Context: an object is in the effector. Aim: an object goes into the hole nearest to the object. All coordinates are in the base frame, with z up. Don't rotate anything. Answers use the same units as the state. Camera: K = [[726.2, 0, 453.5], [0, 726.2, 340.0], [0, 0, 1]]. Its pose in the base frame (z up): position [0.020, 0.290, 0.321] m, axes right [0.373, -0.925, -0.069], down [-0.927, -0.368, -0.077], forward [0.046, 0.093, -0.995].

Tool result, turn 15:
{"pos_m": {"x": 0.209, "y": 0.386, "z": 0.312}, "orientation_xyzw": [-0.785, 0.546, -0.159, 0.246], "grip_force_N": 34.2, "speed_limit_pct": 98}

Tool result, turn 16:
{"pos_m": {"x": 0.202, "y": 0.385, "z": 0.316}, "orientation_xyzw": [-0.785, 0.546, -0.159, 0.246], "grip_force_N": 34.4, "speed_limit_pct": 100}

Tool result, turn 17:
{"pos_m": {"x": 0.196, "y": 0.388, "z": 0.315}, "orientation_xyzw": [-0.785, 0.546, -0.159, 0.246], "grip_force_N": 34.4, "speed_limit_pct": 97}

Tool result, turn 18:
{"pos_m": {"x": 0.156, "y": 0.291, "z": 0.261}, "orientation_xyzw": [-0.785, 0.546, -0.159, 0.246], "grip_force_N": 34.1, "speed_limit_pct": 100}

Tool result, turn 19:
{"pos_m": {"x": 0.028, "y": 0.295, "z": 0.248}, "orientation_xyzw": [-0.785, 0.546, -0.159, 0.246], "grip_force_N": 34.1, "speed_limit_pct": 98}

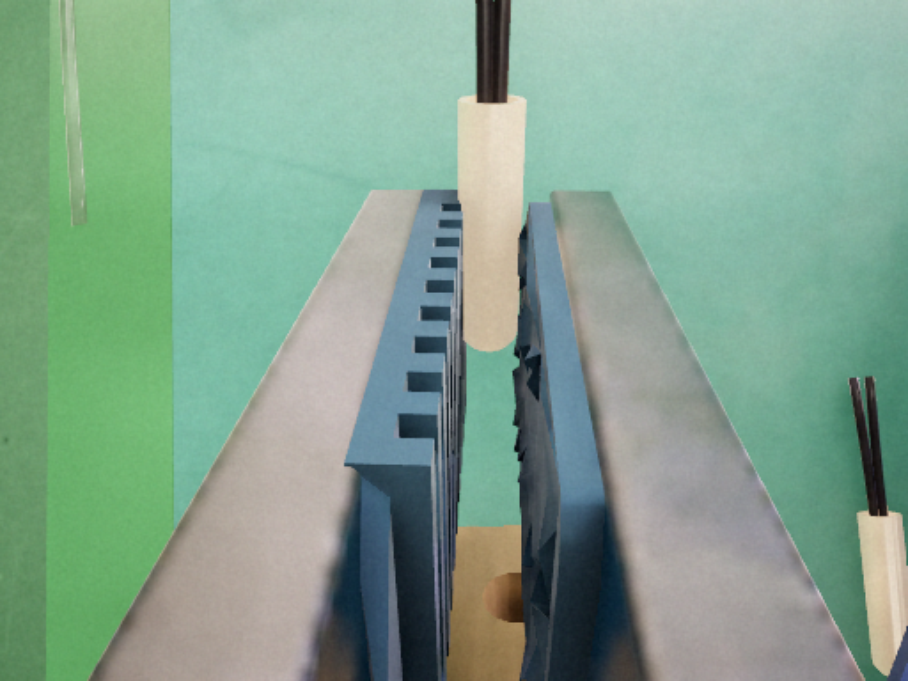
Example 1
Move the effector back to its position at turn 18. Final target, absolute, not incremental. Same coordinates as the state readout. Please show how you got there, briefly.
Now at {"x": 0.028, "y": 0.295, "z": 0.248}
Move by {"x": 0.128, "y": -0.004, "z": 0.013}
x: 0.028 + 0.128 = 0.156
y: 0.295 - 0.004 = 0.291
z: 0.248 + 0.013 = 0.261
Final answer: {"x": 0.156, "y": 0.291, "z": 0.261}
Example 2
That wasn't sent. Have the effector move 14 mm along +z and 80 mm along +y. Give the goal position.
{"x": 0.028, "y": 0.375, "z": 0.262}
